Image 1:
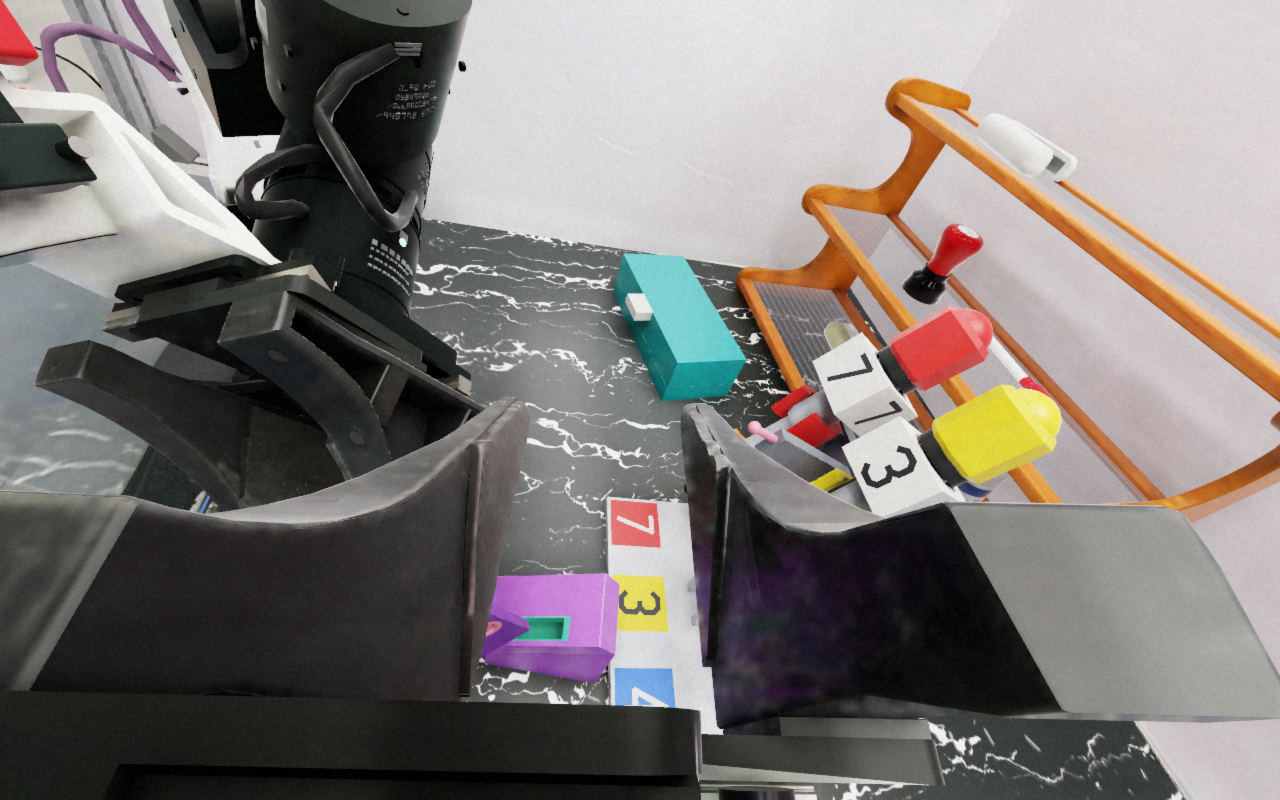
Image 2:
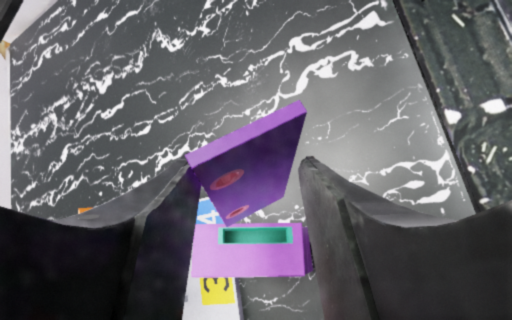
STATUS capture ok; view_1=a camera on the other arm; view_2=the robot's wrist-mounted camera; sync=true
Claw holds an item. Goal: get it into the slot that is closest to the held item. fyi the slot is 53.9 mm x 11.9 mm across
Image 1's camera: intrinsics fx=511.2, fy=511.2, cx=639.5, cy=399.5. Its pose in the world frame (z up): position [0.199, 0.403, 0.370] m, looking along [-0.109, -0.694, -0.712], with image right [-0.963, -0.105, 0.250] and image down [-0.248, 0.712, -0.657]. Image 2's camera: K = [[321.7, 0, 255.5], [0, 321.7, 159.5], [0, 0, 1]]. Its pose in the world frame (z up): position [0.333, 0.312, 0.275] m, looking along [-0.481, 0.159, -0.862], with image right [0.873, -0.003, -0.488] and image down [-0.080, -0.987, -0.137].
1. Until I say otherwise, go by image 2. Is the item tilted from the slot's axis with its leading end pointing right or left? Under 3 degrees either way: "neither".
neither
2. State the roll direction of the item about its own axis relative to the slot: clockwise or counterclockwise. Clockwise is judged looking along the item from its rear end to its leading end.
counterclockwise
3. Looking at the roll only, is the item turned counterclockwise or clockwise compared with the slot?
counterclockwise
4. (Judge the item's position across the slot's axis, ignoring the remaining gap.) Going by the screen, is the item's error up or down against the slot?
The error is up on the screen.
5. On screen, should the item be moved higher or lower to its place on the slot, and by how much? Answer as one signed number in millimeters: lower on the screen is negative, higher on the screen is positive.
-15.0 mm
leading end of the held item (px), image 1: (490, 646)
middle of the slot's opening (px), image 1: (522, 628)
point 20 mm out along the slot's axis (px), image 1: (507, 622)
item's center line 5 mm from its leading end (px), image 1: (485, 645)
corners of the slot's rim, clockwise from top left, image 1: (485, 618), (564, 617), (561, 639), (481, 638)
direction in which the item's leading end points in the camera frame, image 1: [0.26, 0.54, 0.80]
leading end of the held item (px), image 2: (253, 208)
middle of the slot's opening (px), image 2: (255, 235)
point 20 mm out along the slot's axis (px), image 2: (255, 231)
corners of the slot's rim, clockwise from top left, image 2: (223, 228), (287, 227), (288, 242), (222, 243)
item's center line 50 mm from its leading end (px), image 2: (252, 190)
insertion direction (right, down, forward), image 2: [0.01, 0.35, 0.94]
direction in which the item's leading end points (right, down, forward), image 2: [0.01, 0.36, 0.93]
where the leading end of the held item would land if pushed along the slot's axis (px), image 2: (254, 217)
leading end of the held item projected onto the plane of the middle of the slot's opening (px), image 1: (519, 655)
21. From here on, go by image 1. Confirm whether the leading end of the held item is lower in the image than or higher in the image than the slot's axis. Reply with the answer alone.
lower
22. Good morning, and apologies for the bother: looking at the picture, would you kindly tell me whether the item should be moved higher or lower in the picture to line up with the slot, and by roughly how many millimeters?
Higher, by 14.3 mm
